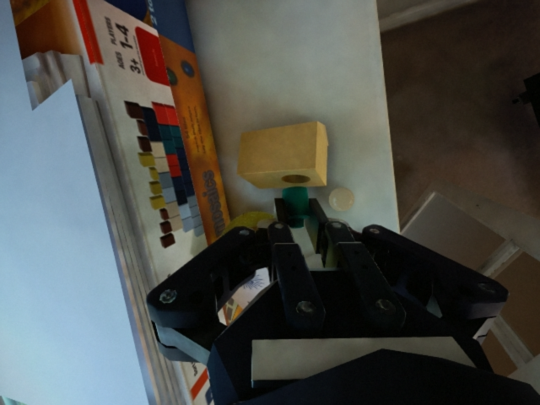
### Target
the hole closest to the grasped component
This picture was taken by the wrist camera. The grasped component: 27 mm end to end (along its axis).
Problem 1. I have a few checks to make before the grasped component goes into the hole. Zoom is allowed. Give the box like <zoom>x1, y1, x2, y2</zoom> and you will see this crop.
<zoom>260, 130, 360, 230</zoom>
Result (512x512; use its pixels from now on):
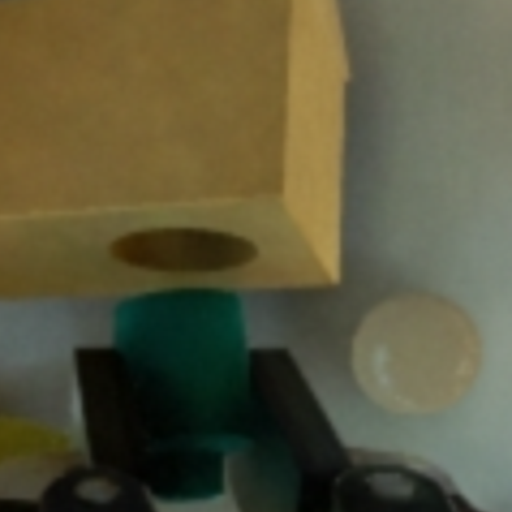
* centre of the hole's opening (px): (182, 251)
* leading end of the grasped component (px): (176, 303)
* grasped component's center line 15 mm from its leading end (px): (181, 409)
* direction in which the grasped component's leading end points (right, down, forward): [-0.02, -0.98, 0.22]
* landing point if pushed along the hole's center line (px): (179, 264)
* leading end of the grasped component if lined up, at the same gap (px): (180, 291)
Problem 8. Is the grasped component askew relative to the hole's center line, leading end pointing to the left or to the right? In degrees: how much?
5.6 degrees left
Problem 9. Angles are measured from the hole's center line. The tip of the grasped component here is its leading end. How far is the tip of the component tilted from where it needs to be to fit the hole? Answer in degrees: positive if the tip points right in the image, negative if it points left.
-5.6°
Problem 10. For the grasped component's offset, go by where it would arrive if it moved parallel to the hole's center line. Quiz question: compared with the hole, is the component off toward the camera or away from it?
Away from it
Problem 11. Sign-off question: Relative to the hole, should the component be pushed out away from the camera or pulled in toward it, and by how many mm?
In toward the camera, 6.0 mm
